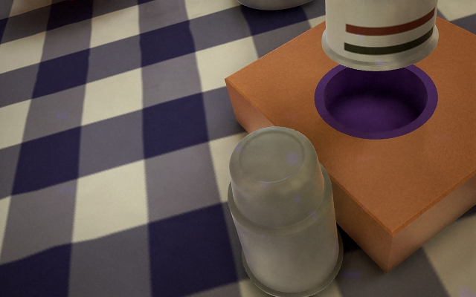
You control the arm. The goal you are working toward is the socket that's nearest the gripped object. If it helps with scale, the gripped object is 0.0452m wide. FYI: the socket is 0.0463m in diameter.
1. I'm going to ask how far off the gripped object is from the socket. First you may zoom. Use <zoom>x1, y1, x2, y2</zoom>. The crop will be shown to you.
<zoom>226, 0, 476, 250</zoom>
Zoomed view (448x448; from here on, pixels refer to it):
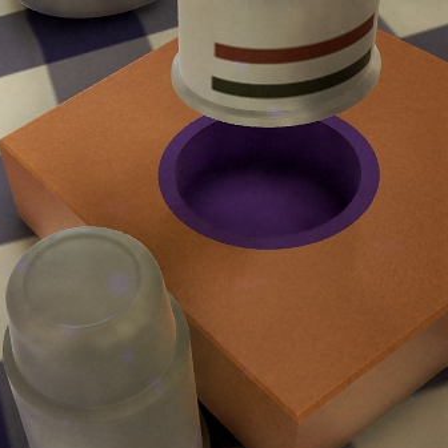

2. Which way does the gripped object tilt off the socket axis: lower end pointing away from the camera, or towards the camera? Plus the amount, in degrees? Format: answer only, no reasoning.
6° towards

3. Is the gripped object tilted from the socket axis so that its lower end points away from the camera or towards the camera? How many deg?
6° towards

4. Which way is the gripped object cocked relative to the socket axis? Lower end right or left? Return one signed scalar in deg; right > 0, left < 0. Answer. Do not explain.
1
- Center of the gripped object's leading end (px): [271, 73]
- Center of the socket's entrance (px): [264, 169]
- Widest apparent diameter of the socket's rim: 187 px
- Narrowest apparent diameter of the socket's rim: 125 px
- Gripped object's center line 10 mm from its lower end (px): [273, 33]
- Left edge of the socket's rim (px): [174, 167]
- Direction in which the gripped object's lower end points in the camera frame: [0.18, 0.71, 0.69]
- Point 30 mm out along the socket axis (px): [270, 75]
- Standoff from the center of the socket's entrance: 31.0 mm
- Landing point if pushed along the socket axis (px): [265, 170]
